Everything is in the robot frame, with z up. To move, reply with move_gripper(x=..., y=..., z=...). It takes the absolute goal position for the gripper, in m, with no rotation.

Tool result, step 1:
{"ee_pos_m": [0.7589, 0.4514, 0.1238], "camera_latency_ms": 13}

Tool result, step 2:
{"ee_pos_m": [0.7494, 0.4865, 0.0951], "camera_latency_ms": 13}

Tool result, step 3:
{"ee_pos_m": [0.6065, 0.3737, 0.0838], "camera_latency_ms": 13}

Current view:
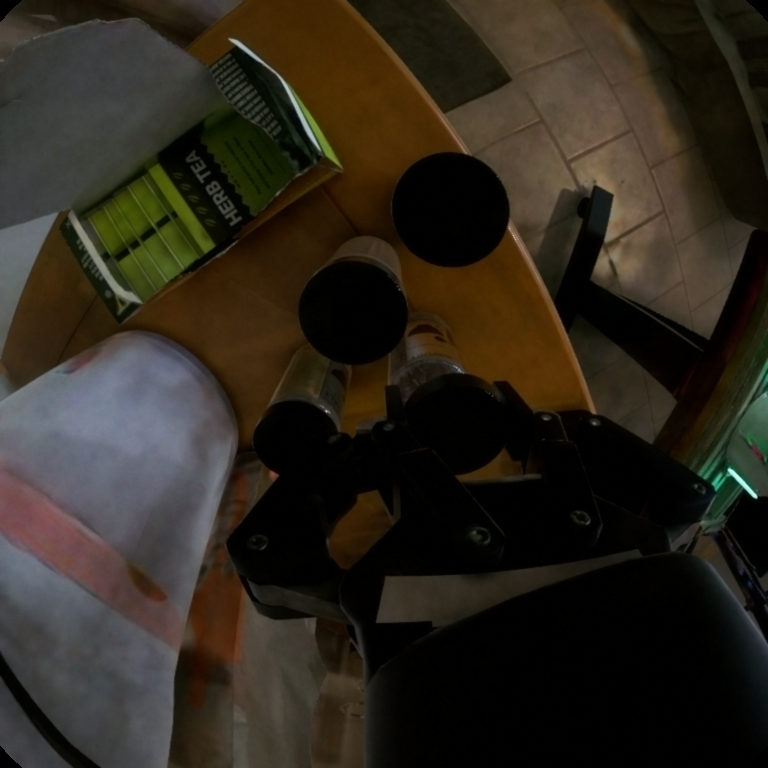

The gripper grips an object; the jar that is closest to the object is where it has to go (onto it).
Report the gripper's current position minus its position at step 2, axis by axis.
[-0.1429, -0.1128, -0.0113]
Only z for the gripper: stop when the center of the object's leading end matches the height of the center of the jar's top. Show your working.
Now at [0.6065, 0.3737, 0.0838]
Move by [0.0000, 0.0000, -0.0260]
x: 0.6065 + 0.0000 = 0.6065
y: 0.3737 + 0.0000 = 0.3737
z: 0.0838 - 0.0260 = 0.0578
Final answer: move_gripper(x=0.6065, y=0.3737, z=0.0578)
